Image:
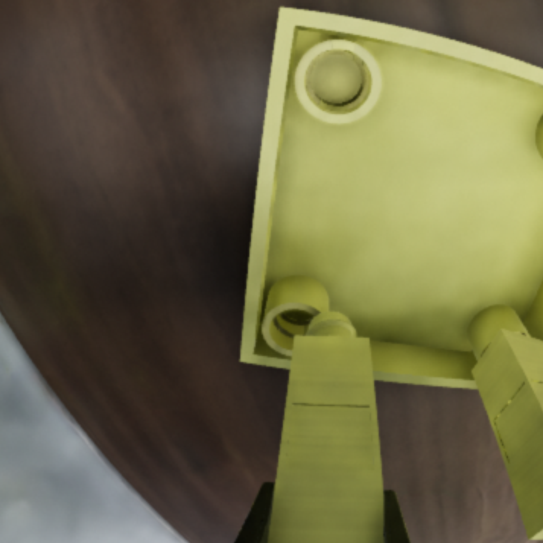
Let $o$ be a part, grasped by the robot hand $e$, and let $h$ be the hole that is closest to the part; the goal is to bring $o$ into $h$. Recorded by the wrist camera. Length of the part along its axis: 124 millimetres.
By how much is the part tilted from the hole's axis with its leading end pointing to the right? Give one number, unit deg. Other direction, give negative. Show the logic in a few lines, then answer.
Leading end at (330, 328)
50 mm back along its center line: (329, 408)
If it were straight, that would be at (331, 408)
The difference has a component of 2.3 px to the left
At about 2.68 px/mm, that's 2.3 / 2.68 = 0.9 mm
Its back end leans asin(0.9 / 50) = 1° that way, so its leading end points to the right
Final answer: 1

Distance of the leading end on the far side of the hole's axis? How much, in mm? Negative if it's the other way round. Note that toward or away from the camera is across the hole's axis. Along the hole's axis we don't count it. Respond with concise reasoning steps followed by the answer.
Leading end at (330, 328), hole at (295, 330)
Gap along the axis ≈ 0.7 mm
Pushed straight in, it lands at (330, 327)
Its miss has a component of 4.4 px nearer to the camera
Scale that way ≈ 1.7 px/mm
Offset = 4.4 / 1.7 = 2.6 mm
Final answer: -2.6
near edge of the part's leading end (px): (331, 310)
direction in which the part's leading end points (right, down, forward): [0.08, -0.47, 0.88]
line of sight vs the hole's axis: 37 degrees
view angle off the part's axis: 37 degrees
